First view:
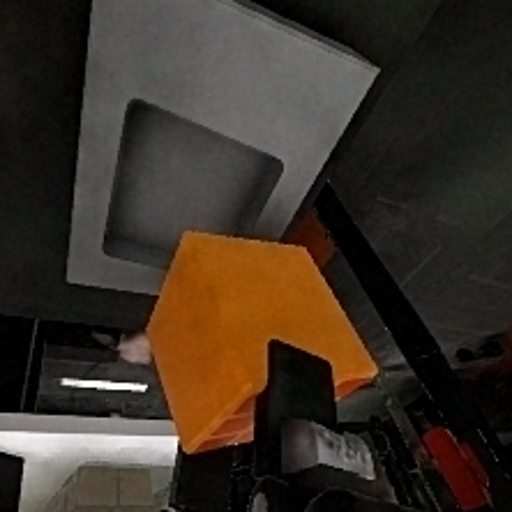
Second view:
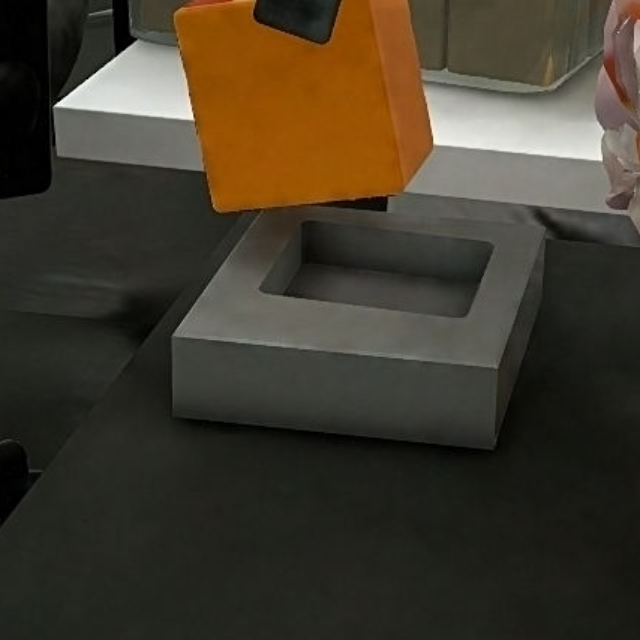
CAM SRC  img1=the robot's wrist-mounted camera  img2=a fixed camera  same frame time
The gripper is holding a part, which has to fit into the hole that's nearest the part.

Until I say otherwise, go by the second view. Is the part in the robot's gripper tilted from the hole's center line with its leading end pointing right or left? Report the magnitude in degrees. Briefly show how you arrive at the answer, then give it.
Leading end at (328, 182)
30 mm back along its center line: (309, 77)
If it were straight, that would be at (330, 79)
The difference has a component of 20.3 px left
At about 3.63 px/mm, that's 20.3 / 3.63 = 5.6 mm
Its back end leans asin(5.6 / 30) = 11° that way, so its leading end points right
Answer: right, 11°
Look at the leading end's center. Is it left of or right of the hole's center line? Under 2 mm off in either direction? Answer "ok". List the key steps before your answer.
Leading end at (328, 182), hole at (380, 266)
Gap along the axis ≈ 15.1 mm
Pushed straight in, it lands at (327, 233)
Its miss has a component of 54.0 px left
Scale that way ≈ 3.61 px/mm
Offset = 54.0 / 3.61 = 15.0 mm
Answer: left
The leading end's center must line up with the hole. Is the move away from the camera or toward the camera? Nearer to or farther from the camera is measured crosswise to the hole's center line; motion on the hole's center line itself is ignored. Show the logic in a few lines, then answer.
The second view: leading end at (328, 182), hole at (380, 266)
The first view: leading end at (220, 288), hole at (187, 211)
Let g be the gap along the axis, d the offset away from the second view's camera, and s the offset to the right in the second view
s ≈ -15.0 mm
In the second view it looks 23.0 mm out along the axis: 0.93 g + 0.36 d = 23.0
In the first view it looks 32.0 mm out along the axis: 0.54 g + 0.8 d - 0.27 s = 32.0
Solving: g = 15.2 mm, d = 24.7 mm
Answer: toward
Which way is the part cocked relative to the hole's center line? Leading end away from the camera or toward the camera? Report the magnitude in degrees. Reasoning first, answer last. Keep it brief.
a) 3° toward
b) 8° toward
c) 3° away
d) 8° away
If it were straight, the part would be seen about 71° from end-on
It's seen about 79° from end-on
Its back end leans 79 - 71 = 8° away from the camera, so its leading end points toward the camera
Answer: b
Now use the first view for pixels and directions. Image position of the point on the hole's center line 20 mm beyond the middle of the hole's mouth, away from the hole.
(195, 244)
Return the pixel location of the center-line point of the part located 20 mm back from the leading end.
(237, 328)
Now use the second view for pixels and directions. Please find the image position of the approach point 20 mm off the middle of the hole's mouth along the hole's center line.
(382, 197)
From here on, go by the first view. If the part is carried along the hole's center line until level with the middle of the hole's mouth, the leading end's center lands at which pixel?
(214, 264)
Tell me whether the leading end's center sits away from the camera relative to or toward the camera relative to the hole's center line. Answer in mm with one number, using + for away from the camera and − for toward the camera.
28.5
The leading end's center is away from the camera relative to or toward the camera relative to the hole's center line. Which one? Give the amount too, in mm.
away, 28.5 mm
